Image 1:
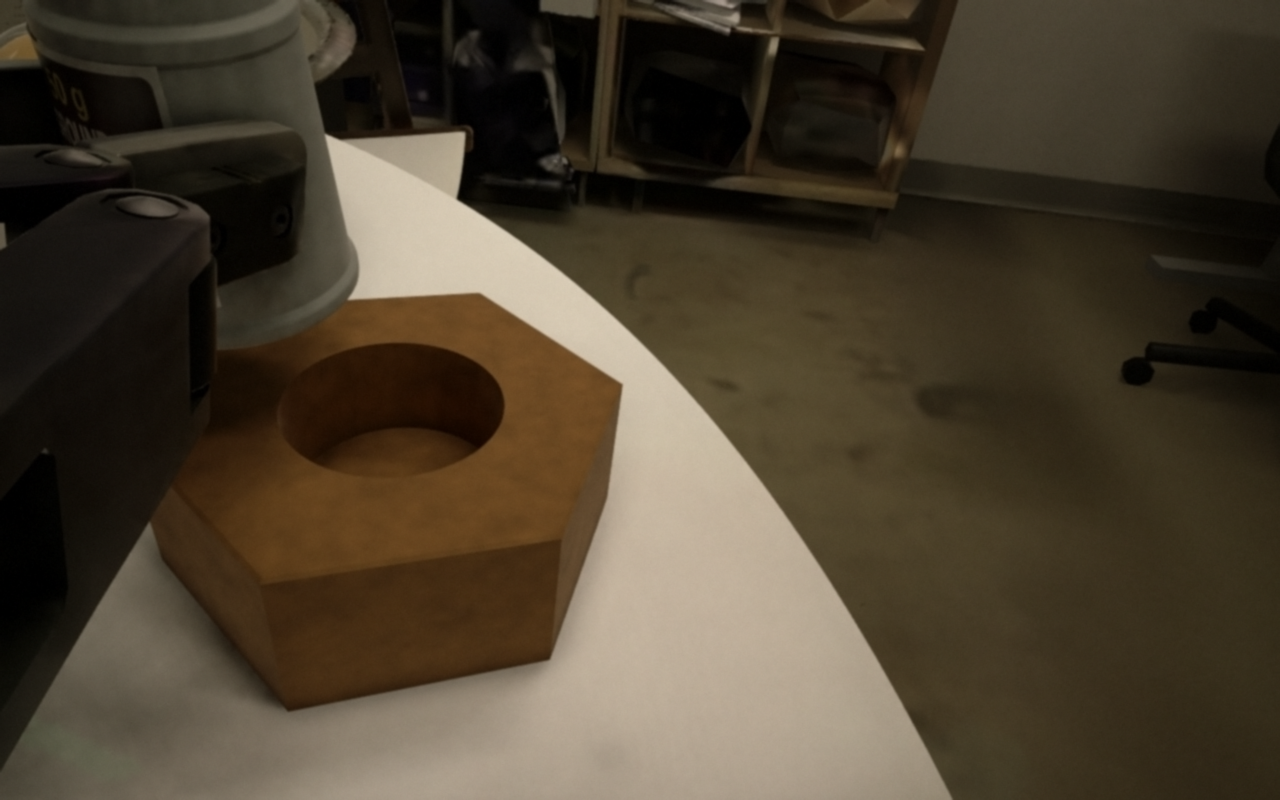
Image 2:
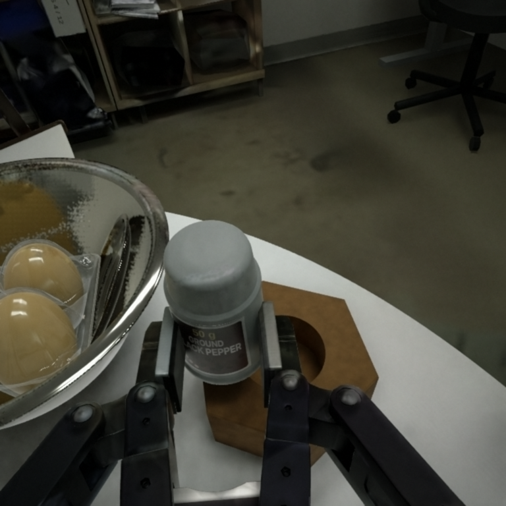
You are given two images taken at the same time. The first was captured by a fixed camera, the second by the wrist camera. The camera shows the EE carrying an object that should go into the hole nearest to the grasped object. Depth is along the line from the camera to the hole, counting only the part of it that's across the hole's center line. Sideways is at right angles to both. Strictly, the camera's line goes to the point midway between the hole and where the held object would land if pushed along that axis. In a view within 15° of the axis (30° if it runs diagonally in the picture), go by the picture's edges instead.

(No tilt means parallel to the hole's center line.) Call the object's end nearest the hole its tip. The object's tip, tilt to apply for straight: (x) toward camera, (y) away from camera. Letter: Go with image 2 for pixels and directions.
x

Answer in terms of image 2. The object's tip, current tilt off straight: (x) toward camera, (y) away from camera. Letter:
y

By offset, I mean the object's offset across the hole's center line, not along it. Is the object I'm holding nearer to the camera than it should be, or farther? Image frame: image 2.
It's nearer than it should be.

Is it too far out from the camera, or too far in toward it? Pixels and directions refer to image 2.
Too far in toward the camera, 5.6 mm.

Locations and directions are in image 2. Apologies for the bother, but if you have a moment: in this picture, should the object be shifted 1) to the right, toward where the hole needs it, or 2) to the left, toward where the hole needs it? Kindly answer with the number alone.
1

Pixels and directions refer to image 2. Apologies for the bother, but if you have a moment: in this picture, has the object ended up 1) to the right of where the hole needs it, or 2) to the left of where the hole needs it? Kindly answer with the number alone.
2
